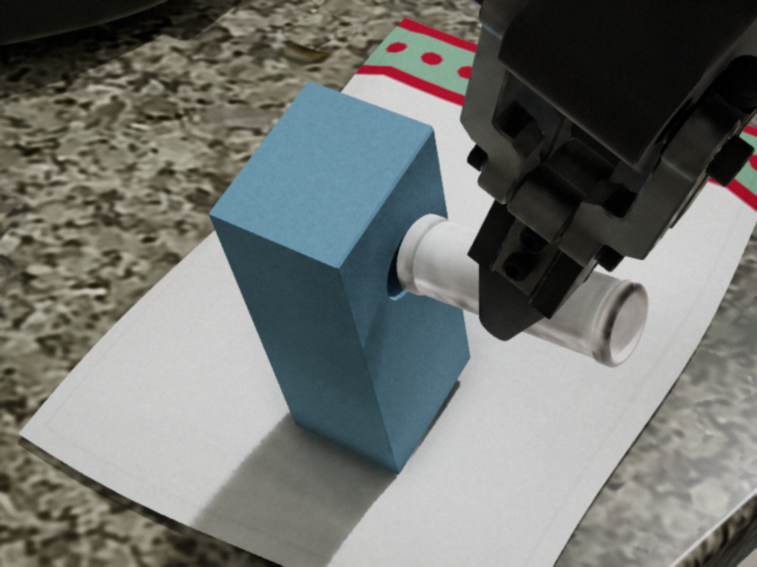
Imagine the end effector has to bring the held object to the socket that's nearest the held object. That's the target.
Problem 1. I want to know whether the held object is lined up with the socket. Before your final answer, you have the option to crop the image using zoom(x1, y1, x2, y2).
zoom(270, 110, 680, 520)
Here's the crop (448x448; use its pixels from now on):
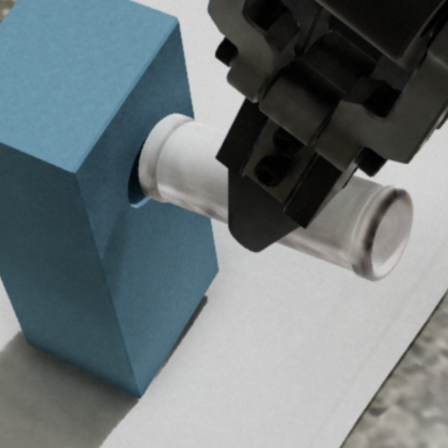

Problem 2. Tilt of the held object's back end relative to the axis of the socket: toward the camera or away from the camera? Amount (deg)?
10° toward

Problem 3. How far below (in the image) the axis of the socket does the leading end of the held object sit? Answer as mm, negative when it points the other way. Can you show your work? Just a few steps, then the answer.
Leading end at (163, 155), socket at (151, 164)
Gap along the axis ≈ 2.9 mm
Pushed straight in, it lands at (151, 150)
Its miss has a component of 12.7 px up in the image
Scale that way ≈ 4.81 px/mm
Offset = 12.7 / 4.81 = 2.6 mm
Answer: -2.6

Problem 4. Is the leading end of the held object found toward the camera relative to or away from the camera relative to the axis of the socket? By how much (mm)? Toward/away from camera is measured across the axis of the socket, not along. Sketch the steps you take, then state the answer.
Leading end at (163, 155), socket at (151, 164)
Gap along the axis ≈ 2.9 mm
Pushed straight in, it lands at (151, 150)
Its miss has a component of 5.6 px toward the camera
Scale that way ≈ 1.75 px/mm
Offset = 5.6 / 1.75 = 3.2 mm
Answer: 3.2 mm toward

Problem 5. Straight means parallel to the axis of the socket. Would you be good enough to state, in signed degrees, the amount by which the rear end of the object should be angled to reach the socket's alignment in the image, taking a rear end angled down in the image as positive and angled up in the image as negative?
+2°

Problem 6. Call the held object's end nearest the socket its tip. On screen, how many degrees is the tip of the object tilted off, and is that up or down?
2°, down

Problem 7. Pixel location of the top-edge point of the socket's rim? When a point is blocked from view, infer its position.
(169, 121)

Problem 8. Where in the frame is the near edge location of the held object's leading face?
(141, 146)

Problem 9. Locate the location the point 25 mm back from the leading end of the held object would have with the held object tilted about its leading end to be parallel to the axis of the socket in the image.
(271, 199)

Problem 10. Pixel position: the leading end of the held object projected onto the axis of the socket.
(163, 169)
